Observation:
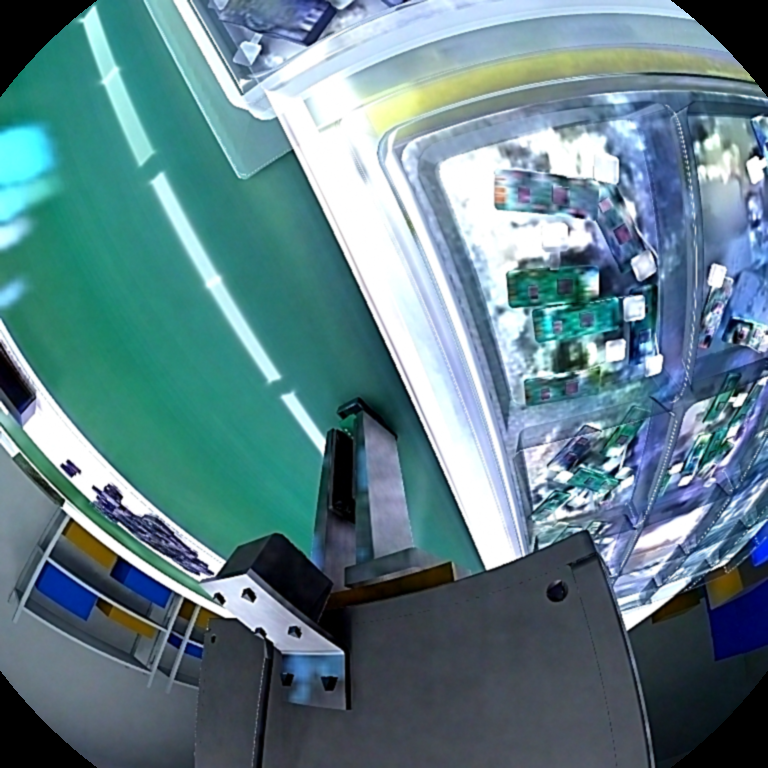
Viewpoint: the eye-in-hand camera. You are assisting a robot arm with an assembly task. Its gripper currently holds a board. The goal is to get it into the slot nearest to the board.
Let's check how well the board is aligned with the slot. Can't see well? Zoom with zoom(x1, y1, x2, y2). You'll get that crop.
zoom(320, 390, 430, 500)
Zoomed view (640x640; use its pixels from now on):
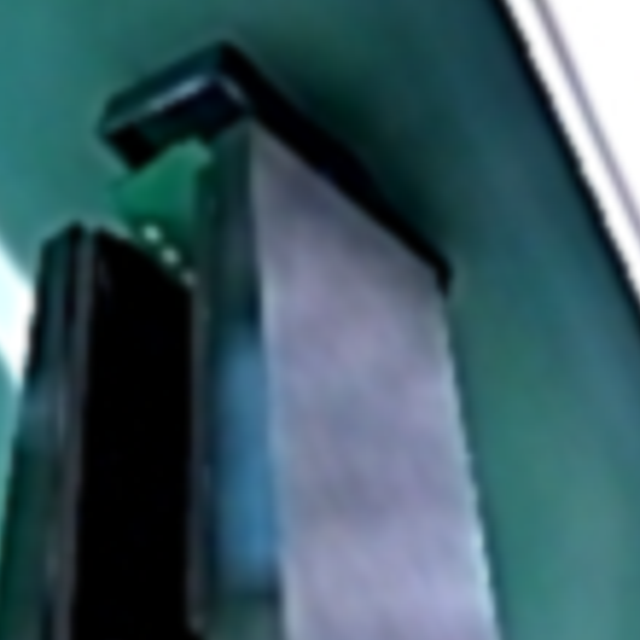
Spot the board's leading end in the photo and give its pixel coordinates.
[256, 286]
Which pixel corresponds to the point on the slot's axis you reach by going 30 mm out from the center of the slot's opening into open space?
[199, 493]
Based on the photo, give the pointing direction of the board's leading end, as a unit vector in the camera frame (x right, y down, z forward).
[0.17, -0.38, 0.91]
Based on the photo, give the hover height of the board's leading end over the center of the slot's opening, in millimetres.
8
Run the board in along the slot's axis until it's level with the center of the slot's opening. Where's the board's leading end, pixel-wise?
[275, 217]
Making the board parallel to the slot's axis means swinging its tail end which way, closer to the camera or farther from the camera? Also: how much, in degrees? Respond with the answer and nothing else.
16 degrees farther
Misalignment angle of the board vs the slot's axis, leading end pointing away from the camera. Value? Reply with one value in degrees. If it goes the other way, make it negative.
16
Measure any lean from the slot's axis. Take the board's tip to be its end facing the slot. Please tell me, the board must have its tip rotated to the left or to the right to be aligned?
To the left.
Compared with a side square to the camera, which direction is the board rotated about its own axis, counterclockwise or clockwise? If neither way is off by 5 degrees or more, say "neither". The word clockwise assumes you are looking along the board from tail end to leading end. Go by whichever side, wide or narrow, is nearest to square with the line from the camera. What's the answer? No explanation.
clockwise
